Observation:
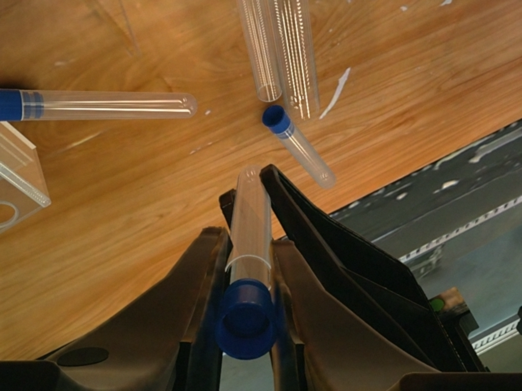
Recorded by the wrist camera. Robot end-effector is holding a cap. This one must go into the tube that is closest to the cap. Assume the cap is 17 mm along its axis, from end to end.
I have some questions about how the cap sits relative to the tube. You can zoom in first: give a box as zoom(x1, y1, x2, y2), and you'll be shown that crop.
zoom(180, 210, 330, 360)
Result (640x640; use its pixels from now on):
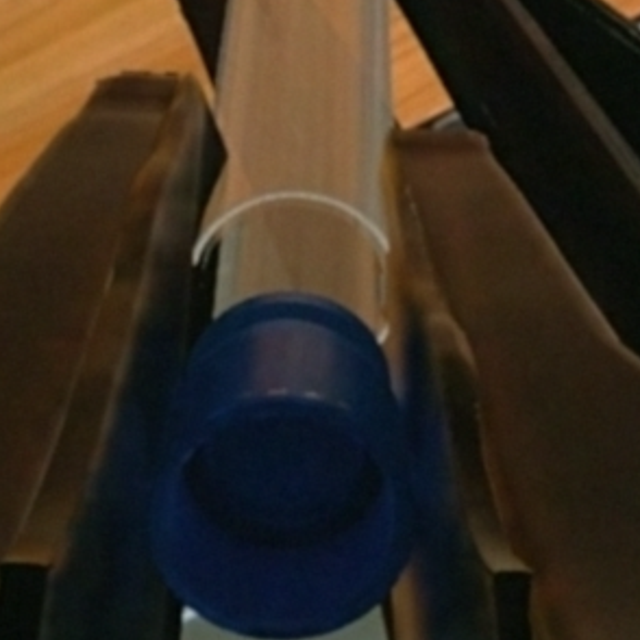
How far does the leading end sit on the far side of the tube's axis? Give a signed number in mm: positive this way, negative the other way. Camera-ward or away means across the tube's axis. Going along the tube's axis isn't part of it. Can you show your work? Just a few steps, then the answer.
Leading end at (288, 374), tube at (293, 288)
Gap along the axis ≈ 6.7 mm
Pushed straight in, it lands at (292, 314)
Its miss has a component of 25.7 px away from the camera
Scale that way ≈ 15.67 px/mm
Offset = 25.7 / 15.67 = 1.6 mm
Answer: 1.6
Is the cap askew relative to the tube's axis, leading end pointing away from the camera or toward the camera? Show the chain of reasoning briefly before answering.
If it were straight, the cap would be seen about 30° from end-on
It's seen about 24° from end-on
Its tail end leans 30 - 24 = 6° toward the camera, so its leading end points away from the camera
Answer: away
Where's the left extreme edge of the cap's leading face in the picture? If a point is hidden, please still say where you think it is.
(187, 369)
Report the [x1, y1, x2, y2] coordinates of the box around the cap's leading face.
[188, 280, 389, 466]
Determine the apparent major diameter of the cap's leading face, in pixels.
203
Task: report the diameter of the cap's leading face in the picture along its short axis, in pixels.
186
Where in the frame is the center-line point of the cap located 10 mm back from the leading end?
(284, 458)
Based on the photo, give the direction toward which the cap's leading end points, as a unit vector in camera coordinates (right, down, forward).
[0.00, -0.25, 0.97]
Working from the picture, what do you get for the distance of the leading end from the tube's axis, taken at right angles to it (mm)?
1.6
